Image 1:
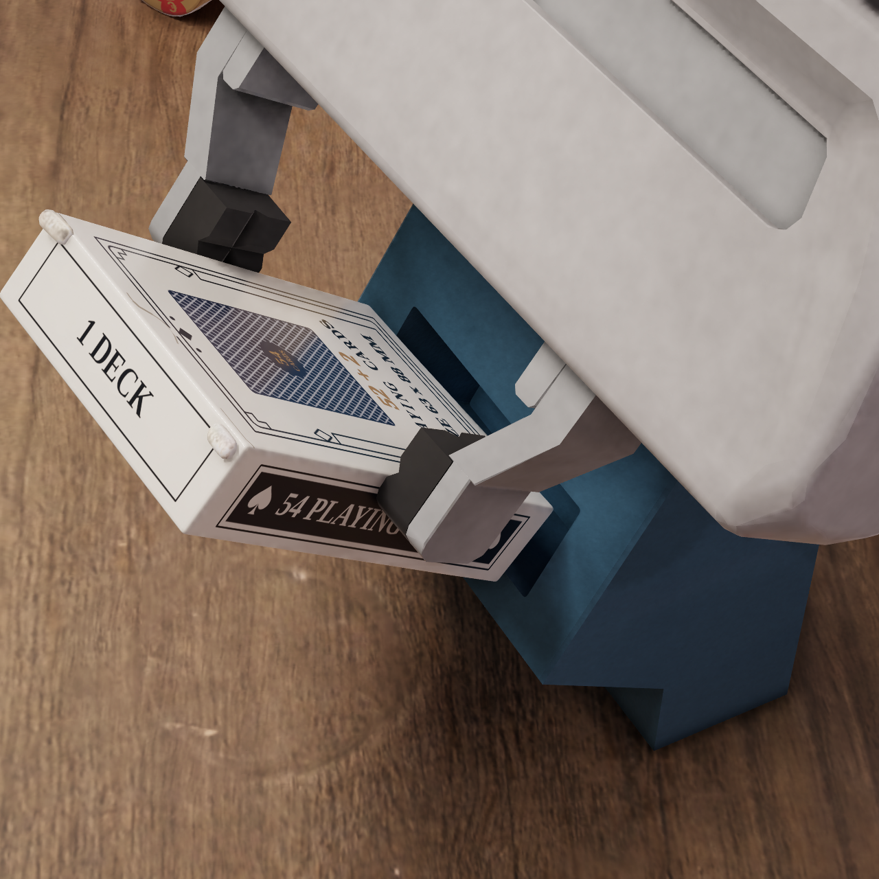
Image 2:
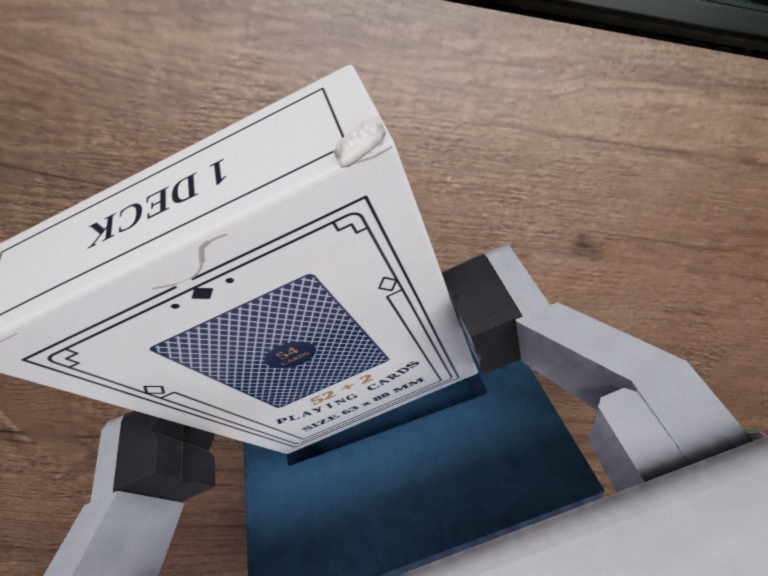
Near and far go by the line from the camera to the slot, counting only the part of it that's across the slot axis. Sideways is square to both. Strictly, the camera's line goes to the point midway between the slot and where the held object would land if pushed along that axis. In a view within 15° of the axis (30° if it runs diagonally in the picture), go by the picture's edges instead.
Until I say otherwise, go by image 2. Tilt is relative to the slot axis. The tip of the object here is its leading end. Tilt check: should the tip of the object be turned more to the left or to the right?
left
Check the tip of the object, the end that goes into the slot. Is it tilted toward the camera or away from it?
Away from it
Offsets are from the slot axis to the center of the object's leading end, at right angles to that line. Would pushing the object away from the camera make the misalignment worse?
No
